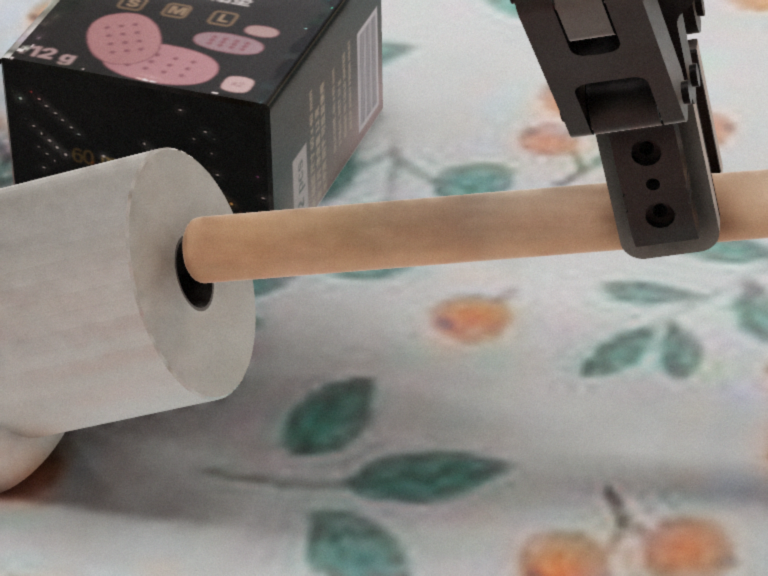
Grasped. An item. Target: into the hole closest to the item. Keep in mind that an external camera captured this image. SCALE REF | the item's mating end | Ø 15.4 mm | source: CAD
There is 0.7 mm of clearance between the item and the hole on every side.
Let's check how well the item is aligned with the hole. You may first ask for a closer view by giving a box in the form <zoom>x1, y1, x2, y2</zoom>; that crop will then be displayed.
<zoom>40, 110, 380, 450</zoom>
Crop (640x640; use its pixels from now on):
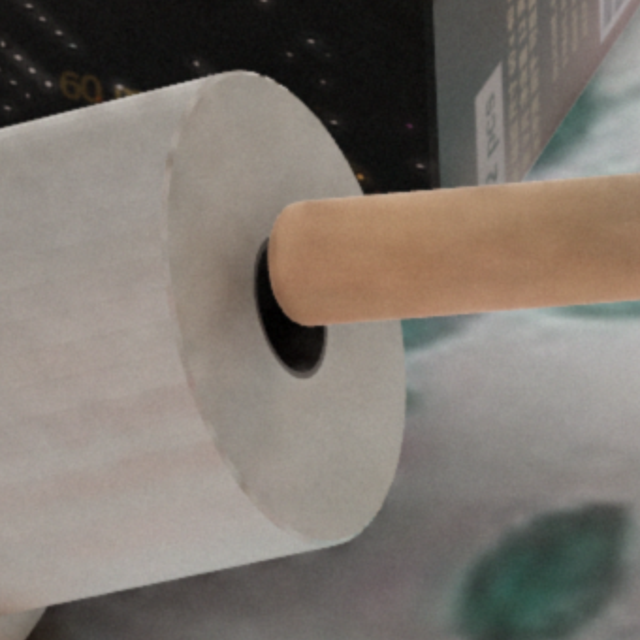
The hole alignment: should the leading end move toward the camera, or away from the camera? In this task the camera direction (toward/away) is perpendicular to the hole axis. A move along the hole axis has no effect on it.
away
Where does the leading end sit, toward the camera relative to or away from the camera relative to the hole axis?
toward
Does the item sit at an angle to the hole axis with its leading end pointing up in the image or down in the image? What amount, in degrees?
up, 8°
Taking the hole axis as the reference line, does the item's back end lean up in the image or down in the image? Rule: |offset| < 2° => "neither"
down
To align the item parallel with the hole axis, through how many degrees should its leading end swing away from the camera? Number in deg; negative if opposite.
12
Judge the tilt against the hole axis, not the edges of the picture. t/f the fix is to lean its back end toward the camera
true
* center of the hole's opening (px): (290, 306)
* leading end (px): (271, 266)
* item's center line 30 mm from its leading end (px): (509, 246)
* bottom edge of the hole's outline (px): (306, 372)
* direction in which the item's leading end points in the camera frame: [-0.98, 0.08, 0.19]
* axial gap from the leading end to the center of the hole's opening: 3 mm
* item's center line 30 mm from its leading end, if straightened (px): (487, 216)
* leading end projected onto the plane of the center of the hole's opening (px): (247, 272)
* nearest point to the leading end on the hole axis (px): (314, 301)
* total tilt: 15°
